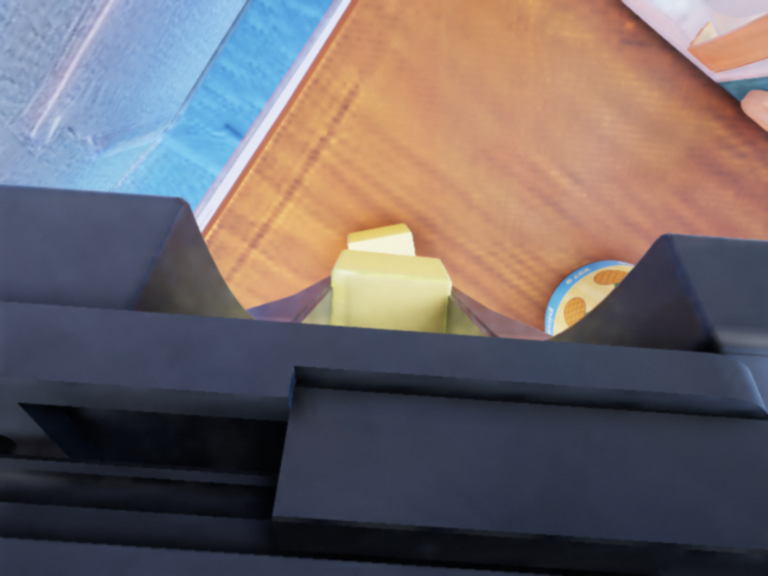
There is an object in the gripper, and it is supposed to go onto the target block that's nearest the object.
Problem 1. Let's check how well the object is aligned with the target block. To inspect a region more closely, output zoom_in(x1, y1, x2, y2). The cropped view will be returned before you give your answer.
zoom_in(180, 80, 480, 380)
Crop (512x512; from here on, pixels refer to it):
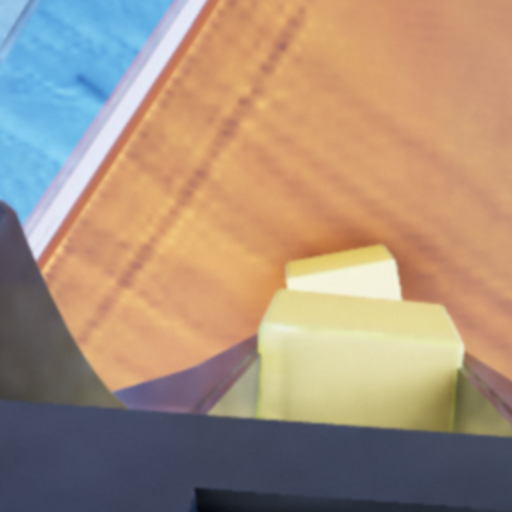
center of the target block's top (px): [350, 320]
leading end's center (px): [353, 383]
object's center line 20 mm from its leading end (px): [353, 417]
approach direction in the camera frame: [-0.07, -0.25, 0.97]
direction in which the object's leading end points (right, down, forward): [0.00, -0.23, 0.97]
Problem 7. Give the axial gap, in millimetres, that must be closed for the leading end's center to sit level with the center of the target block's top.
Can't tell exactly when looking along the axis: probably 72 to 98 mm. A look from the side would help.
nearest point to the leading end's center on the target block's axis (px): [387, 434]
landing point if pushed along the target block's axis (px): [327, 286]
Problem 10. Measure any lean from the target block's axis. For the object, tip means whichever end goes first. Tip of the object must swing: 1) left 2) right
1
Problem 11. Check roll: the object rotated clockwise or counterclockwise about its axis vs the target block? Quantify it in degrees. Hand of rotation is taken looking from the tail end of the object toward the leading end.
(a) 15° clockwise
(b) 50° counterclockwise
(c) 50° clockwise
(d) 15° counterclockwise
a
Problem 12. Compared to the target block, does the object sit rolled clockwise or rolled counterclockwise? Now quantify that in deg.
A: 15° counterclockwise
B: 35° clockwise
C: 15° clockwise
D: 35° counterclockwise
C
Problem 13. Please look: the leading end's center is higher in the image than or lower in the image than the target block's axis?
higher
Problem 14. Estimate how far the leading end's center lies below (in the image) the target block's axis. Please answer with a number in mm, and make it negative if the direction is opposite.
-9.5
